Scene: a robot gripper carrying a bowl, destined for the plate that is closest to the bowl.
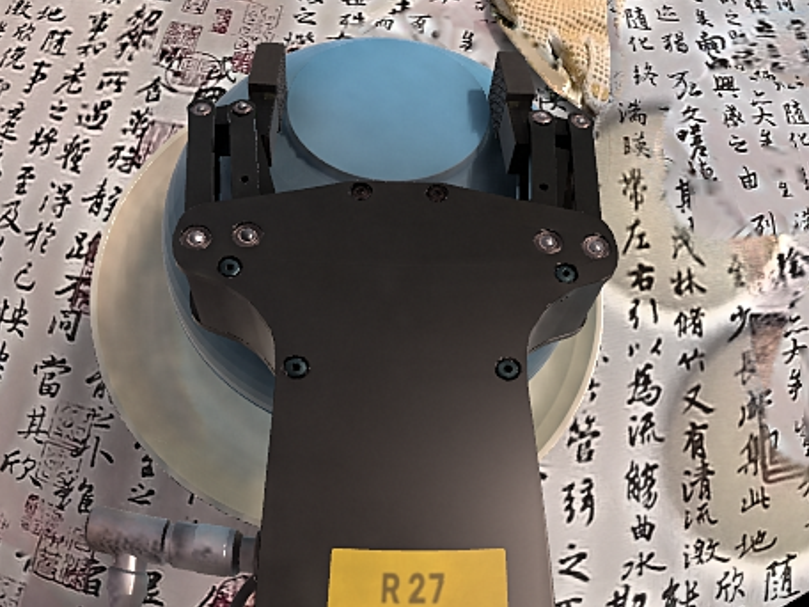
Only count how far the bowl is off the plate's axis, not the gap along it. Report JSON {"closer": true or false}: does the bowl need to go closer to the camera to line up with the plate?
{"closer": true}
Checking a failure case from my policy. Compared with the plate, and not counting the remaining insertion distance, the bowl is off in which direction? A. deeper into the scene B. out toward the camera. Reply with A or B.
A
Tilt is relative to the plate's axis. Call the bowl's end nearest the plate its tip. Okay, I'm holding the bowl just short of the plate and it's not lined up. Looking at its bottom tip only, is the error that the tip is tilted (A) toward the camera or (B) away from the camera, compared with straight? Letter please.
A
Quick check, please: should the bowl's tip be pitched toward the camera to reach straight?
No
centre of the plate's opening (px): (344, 280)
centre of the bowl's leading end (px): (374, 244)
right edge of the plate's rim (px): (592, 273)
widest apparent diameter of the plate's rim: 498 px
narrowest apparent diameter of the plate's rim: 450 px
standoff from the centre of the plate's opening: 0.017 m
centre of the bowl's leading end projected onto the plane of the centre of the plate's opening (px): (373, 260)
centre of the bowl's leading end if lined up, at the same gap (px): (344, 264)
